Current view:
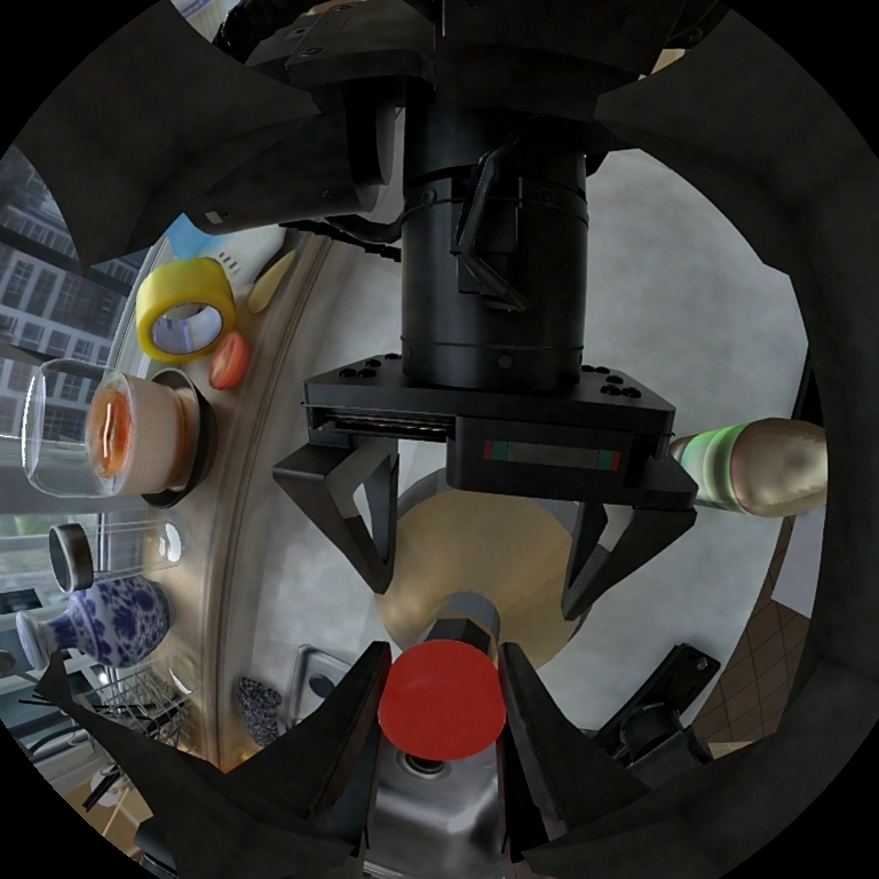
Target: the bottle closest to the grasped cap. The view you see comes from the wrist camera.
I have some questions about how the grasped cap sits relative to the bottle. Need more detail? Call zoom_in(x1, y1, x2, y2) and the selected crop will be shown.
zoom_in(360, 620, 510, 770)
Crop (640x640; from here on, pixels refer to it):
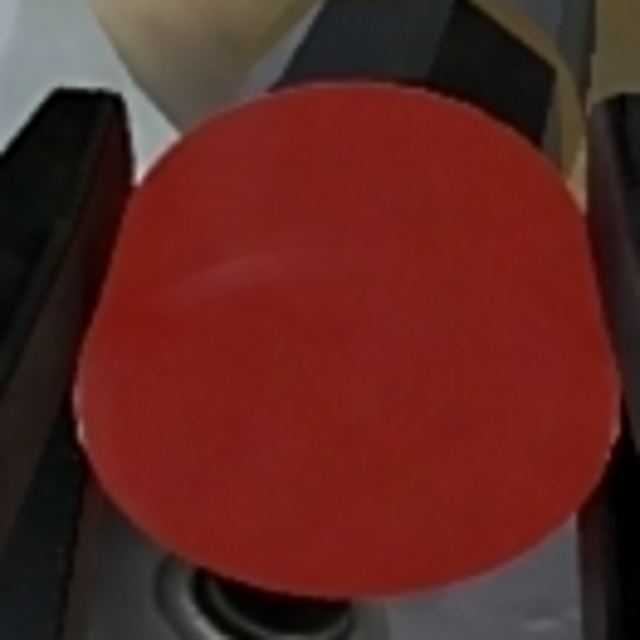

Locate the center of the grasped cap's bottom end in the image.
(353, 259)

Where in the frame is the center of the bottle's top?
(367, 226)

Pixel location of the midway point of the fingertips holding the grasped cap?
(358, 148)

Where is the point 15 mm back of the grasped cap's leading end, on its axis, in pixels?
(347, 395)

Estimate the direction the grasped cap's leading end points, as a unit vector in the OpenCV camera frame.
[0.03, 0.03, 1.00]

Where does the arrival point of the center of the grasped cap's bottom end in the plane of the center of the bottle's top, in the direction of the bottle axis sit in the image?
(366, 226)

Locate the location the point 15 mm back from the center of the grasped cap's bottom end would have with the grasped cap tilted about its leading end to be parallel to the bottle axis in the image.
(303, 383)

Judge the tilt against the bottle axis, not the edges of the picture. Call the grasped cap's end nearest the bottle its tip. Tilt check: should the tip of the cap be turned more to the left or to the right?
right
